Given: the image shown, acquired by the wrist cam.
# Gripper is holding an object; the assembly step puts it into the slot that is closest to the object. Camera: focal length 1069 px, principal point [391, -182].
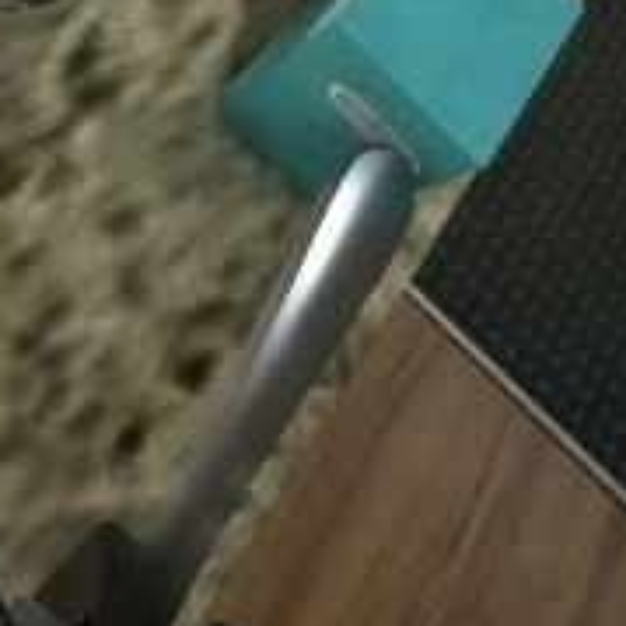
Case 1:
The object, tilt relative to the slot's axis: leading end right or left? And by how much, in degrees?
Left, 3°

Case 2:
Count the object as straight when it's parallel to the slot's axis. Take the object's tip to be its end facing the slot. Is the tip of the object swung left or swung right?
It's swung left.

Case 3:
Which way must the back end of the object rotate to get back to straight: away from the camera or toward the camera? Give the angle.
Away from the camera, 13°

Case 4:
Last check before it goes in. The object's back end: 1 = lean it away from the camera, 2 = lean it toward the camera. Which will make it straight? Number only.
1
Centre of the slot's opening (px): [374, 129]
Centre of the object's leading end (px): [397, 153]
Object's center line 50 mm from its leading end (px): [278, 356]
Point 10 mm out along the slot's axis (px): [347, 165]
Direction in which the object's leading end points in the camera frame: [0.40, -0.41, 0.82]
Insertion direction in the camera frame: [0.52, -0.54, 0.66]
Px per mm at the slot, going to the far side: 2.4
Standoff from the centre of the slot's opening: 1.2 mm
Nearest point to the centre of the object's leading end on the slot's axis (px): [370, 133]
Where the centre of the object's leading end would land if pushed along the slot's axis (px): [400, 148]
